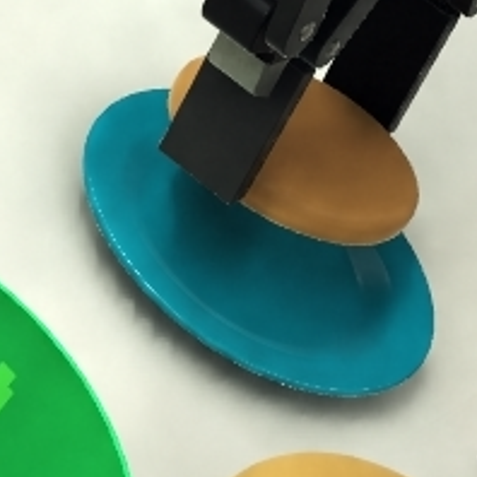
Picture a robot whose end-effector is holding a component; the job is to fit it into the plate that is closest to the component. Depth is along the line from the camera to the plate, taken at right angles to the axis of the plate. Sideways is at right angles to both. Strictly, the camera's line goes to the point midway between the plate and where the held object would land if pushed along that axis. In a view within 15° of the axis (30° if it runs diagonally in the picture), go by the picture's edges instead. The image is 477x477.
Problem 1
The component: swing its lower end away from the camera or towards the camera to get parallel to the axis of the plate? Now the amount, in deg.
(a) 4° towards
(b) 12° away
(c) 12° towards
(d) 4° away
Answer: d
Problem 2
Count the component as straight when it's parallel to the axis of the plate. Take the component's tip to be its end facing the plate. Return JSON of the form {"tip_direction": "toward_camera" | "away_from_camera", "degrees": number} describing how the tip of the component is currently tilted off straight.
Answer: {"tip_direction": "toward_camera", "degrees": 4}
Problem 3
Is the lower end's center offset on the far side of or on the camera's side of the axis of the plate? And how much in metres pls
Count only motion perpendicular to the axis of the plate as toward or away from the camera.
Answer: far side, 0.001 m
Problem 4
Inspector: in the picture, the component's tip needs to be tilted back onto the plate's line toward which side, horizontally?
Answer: Left
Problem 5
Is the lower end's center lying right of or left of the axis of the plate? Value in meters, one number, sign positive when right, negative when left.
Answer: -0.006
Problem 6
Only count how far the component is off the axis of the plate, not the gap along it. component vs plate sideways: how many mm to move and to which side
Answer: 6 mm, right
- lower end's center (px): (285, 161)
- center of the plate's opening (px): (265, 230)
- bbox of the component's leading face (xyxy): [166, 80, 400, 249]
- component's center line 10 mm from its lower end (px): (304, 129)
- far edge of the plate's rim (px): (319, 157)
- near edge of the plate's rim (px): (200, 317)
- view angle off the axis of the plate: 57°
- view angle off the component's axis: 64°
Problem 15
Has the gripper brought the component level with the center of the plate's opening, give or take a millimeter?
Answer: no
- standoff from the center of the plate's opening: 0.019 m
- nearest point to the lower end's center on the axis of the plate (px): (304, 179)
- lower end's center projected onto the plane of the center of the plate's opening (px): (245, 213)
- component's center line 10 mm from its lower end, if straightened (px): (306, 132)
